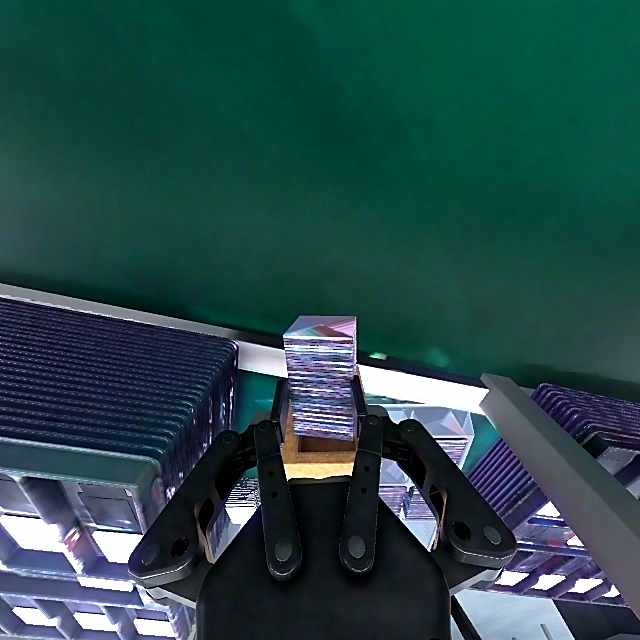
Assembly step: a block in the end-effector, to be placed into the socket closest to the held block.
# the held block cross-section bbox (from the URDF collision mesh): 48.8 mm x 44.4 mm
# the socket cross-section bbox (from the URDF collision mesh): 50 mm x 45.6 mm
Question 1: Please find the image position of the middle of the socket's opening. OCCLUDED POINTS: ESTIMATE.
(327, 427)
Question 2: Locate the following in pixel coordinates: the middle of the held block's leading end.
(327, 417)
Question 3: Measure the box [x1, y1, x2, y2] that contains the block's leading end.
[293, 399, 356, 441]
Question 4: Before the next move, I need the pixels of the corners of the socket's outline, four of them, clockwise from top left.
(301, 408), (352, 406), (359, 451), (297, 452)
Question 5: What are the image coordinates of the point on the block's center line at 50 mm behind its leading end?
(324, 368)
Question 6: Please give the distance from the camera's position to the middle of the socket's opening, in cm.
22.8 cm
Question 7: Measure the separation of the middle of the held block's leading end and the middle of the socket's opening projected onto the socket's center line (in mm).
7 mm
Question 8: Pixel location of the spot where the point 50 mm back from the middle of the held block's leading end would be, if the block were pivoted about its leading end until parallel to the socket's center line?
(326, 373)
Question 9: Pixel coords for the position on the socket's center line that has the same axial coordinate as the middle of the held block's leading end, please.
(327, 421)
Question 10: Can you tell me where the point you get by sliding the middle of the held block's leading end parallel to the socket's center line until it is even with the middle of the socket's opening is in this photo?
(327, 423)
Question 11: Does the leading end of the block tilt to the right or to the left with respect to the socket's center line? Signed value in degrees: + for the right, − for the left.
1.1
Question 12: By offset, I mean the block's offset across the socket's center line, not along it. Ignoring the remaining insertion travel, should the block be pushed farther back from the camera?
No.
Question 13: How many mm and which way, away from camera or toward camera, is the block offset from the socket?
5 mm away from the camera.
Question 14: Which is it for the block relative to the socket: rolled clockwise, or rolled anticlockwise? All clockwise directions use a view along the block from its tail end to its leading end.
Clockwise
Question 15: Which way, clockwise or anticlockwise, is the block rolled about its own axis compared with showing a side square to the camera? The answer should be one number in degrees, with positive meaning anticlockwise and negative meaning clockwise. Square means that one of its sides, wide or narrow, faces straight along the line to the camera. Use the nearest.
-11.5
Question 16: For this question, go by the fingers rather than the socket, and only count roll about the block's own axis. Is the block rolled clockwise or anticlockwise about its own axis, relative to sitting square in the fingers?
Clockwise
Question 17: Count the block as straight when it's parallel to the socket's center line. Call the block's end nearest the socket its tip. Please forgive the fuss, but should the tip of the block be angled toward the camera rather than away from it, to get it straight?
No
